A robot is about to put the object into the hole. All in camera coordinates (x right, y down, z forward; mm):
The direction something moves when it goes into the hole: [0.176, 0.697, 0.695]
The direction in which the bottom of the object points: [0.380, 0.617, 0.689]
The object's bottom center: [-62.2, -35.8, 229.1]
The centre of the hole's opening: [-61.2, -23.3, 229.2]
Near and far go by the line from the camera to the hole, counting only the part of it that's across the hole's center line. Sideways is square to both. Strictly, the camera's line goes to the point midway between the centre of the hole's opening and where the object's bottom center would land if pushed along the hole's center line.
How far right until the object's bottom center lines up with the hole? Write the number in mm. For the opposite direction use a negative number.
-4.2
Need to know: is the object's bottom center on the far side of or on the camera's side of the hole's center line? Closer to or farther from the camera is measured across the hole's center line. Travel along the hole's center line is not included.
Far side
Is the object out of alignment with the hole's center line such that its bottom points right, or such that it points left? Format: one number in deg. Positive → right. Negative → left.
12
